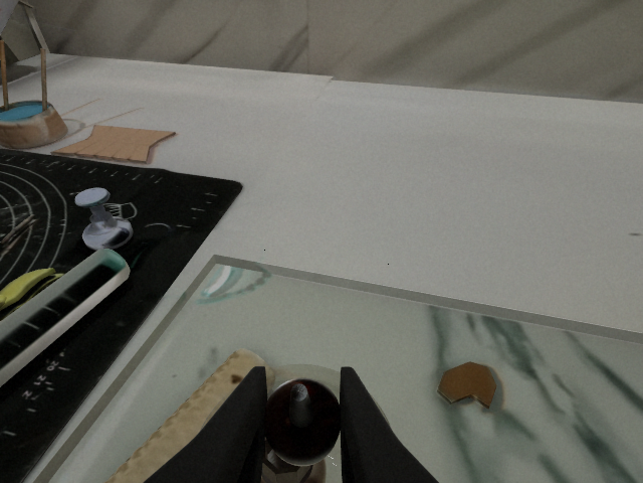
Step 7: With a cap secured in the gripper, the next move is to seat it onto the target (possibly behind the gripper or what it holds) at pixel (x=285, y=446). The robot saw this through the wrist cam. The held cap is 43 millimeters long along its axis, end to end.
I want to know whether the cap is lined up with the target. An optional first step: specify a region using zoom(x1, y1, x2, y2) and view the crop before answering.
zoom(180, 163, 500, 483)
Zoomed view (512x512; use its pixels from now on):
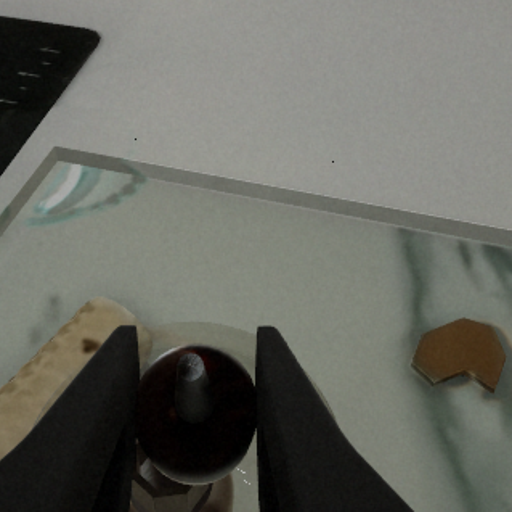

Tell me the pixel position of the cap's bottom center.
(197, 421)

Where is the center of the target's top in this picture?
(168, 453)

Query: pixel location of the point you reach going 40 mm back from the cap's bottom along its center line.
(190, 370)

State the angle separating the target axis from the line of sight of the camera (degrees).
23 degrees

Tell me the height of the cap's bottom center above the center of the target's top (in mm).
12 mm

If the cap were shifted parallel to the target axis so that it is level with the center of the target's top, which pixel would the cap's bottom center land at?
(198, 449)

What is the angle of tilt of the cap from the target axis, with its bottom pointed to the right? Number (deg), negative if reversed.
+2

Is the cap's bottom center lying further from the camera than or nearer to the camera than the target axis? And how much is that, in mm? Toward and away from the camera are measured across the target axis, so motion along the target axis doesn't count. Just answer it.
0 mm

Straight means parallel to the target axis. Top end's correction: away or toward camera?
away

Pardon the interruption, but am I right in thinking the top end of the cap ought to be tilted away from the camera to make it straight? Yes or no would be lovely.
Yes

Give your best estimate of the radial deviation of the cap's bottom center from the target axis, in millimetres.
6 mm
